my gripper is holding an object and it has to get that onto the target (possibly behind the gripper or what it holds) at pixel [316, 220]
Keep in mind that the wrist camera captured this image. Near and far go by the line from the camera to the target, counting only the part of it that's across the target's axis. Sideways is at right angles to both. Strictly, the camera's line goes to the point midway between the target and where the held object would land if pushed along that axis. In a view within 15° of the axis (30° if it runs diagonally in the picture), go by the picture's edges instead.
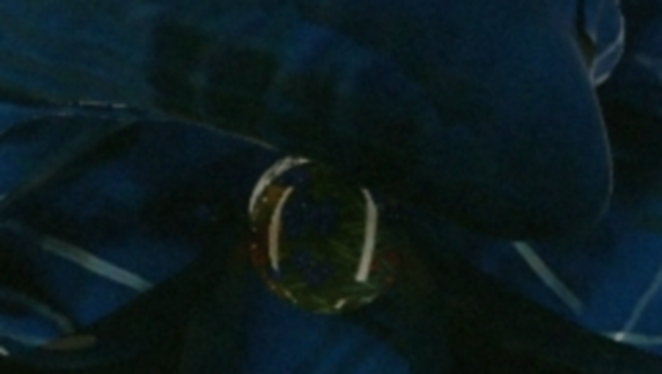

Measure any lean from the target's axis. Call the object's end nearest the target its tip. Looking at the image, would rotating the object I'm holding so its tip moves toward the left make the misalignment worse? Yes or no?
Yes
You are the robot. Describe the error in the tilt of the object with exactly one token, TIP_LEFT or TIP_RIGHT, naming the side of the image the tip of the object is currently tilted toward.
TIP_LEFT
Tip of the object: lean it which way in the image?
Right
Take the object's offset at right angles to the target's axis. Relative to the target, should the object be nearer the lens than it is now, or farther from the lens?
Farther
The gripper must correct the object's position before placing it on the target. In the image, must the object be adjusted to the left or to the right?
To the left
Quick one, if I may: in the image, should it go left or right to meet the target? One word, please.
left
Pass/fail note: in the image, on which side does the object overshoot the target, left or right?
Right
